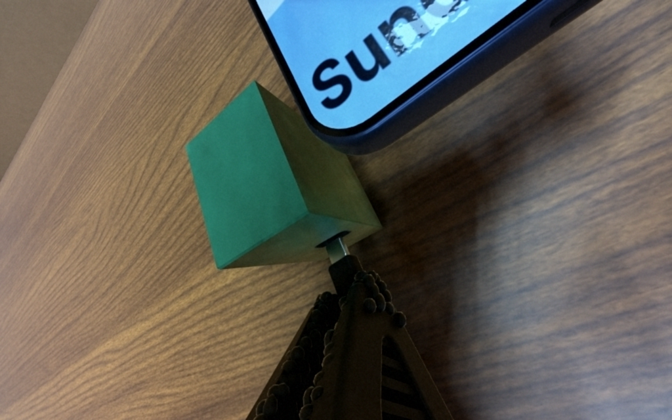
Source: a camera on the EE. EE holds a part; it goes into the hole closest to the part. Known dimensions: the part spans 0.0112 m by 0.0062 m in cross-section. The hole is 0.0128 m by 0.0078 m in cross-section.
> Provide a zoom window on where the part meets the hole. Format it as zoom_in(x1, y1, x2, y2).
zoom_in(280, 200, 380, 300)
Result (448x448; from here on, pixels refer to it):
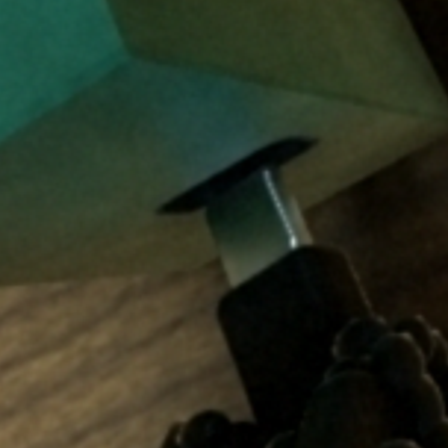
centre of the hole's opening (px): [237, 176]
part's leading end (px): [238, 184]
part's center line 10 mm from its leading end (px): [285, 298]
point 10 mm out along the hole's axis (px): [286, 291]
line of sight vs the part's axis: 71 deg
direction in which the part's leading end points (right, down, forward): [-0.37, -0.83, 0.42]
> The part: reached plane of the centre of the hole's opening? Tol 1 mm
yes
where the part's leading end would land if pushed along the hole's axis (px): [236, 178]
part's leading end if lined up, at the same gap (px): [240, 182]
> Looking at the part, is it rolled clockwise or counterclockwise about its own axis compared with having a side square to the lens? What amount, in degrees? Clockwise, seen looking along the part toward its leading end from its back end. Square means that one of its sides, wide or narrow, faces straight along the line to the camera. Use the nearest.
36 deg counterclockwise
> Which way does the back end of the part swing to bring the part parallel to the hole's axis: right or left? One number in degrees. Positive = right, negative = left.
1
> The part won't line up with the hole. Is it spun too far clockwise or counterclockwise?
It's spun 11° too far counterclockwise.
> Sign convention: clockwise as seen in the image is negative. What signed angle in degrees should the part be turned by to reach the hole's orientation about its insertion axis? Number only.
-11
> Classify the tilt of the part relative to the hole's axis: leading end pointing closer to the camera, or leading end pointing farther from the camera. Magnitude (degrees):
6 deg farther
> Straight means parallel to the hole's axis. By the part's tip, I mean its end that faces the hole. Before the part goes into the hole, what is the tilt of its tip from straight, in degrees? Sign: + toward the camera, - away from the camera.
-6°
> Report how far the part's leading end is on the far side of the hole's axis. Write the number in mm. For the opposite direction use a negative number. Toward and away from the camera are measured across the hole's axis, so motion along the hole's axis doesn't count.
0.3
